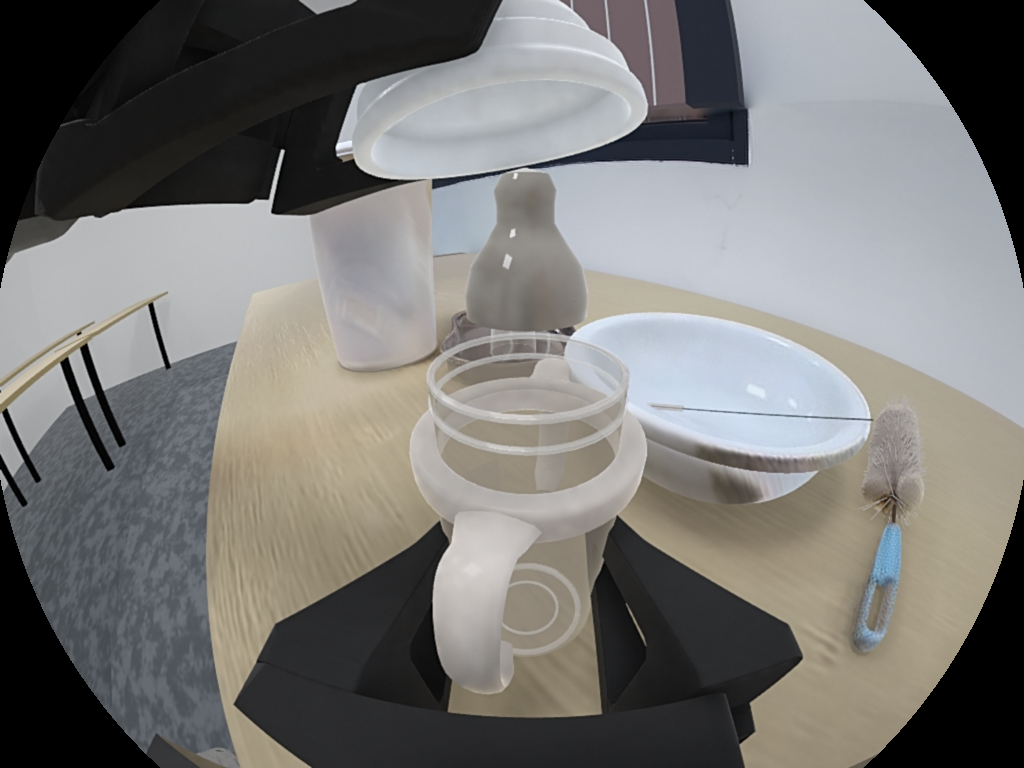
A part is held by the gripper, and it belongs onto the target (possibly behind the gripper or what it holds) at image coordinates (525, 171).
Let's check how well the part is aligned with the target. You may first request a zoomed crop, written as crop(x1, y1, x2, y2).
crop(220, 0, 720, 500)
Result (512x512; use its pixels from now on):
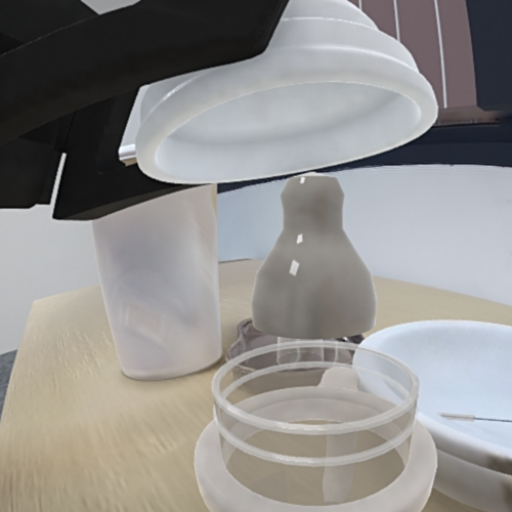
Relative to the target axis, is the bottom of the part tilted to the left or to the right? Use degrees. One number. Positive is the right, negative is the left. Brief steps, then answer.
Bottom at (289,143)
20 mm back along its center line: (269,53)
If it were straight, that would be at (287,46)
The difference has a component of 18.3 px to the left
At about 5.6 px/mm, that's 18.3 / 5.6 = 3.3 mm
Its rear end leans asin(3.3 / 20) = 9° that way, so its bottom points to the right
Final answer: 9
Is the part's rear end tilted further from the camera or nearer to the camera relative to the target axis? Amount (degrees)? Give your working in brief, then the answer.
Bottom at (289,143)
20 mm back along its center line: (269,53)
If it were straight, that would be at (287,46)
The difference has a component of 4.0 px further from the camera
At about 2.2 px/mm, that's 4.0 / 2.2 = 1.8 mm
Its rear end leans asin(1.8 / 20) = 5° that way, so its bottom points nearer to the camera
Final answer: Further, 5 deg
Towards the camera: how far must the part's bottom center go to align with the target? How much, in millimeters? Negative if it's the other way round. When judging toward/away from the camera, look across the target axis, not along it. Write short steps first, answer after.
Bottom at (289,143), target at (312,175)
Gap along the axis ≈ 5.4 mm
Pushed straight on, it lands at (290,171)
Its miss has a component of 4.0 px nearer to the camera
Scale that way ≈ 0.69 px/mm
Offset = 4.0 / 0.69 = 5.8 mm
Final answer: -5.8
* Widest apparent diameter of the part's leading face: 306 px
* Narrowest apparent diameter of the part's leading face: 95 px
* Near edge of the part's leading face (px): (277,79)
